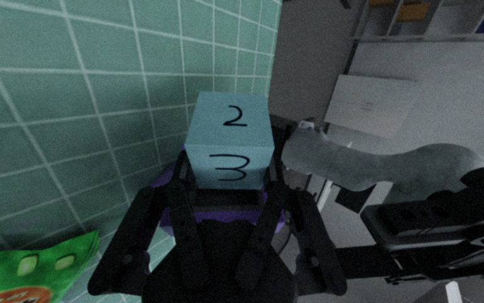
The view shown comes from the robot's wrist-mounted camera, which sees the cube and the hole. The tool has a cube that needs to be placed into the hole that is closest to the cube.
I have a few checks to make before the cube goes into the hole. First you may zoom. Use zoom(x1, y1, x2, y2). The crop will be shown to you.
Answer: zoom(130, 60, 300, 230)
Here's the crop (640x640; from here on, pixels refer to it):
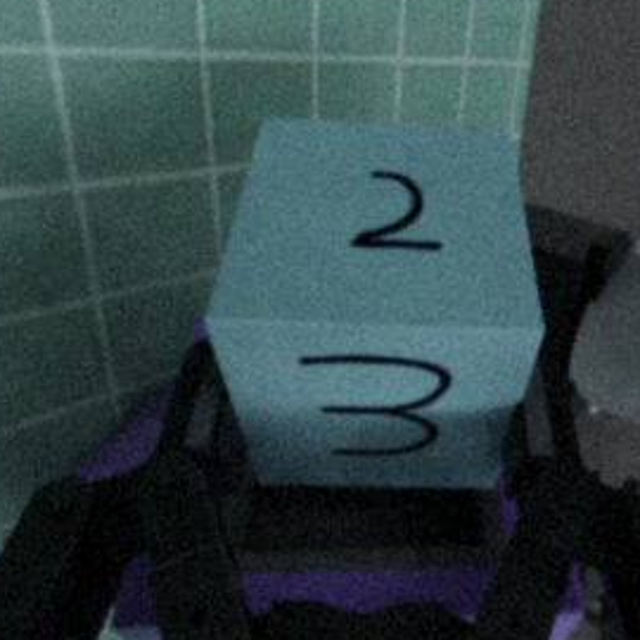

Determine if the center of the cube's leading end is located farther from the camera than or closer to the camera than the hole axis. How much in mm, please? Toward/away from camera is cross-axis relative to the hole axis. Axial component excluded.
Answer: 13.8 mm farther

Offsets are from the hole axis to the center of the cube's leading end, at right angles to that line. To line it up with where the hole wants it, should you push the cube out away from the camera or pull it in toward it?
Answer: Pull in

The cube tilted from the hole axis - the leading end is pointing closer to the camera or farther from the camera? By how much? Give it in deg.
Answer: 2 degrees farther

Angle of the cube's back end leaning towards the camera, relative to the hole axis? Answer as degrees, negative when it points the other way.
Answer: 2

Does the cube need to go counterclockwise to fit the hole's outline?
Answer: Yes

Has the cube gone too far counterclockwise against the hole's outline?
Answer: No

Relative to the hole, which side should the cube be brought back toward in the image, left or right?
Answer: Left

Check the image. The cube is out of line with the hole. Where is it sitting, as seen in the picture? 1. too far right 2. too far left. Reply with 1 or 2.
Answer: 1

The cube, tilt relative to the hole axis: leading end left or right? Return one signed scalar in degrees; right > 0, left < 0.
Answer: -1

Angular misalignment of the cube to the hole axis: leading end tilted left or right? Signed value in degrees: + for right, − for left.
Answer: -1
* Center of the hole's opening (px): (362, 430)
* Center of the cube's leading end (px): (381, 383)
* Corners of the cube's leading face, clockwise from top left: (292, 297), (477, 303), (493, 490), (258, 485)
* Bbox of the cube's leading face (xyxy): [258, 297, 493, 490]
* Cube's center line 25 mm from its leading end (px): (382, 332)
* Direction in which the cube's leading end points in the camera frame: [-0.05, 0.62, 0.78]
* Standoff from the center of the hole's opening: 4.9 mm
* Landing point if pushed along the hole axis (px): (382, 392)
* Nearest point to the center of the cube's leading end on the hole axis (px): (361, 421)
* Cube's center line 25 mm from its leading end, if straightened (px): (380, 329)
